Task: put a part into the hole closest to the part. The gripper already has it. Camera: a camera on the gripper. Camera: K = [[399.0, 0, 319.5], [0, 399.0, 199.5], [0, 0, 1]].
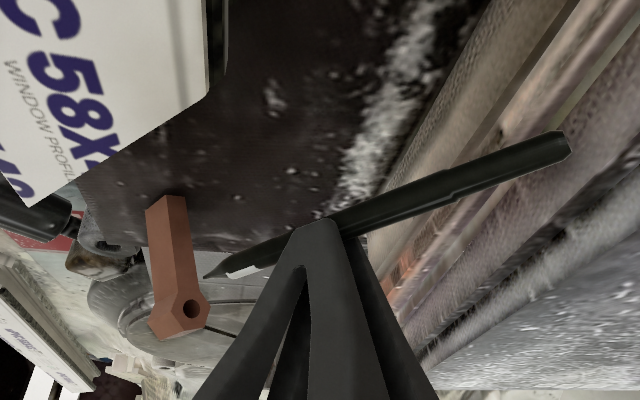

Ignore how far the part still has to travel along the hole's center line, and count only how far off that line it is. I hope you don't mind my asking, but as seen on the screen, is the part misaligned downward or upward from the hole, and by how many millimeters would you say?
Upward, 9.3 mm
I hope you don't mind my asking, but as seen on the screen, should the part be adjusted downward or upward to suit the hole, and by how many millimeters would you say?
Downward, 9.3 mm
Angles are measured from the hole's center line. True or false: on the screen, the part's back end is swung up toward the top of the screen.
False
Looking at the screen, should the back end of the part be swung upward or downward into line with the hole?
upward
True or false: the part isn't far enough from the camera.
True
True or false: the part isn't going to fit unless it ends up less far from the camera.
False
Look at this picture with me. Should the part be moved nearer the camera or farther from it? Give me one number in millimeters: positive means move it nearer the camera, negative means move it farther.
-2.1 mm
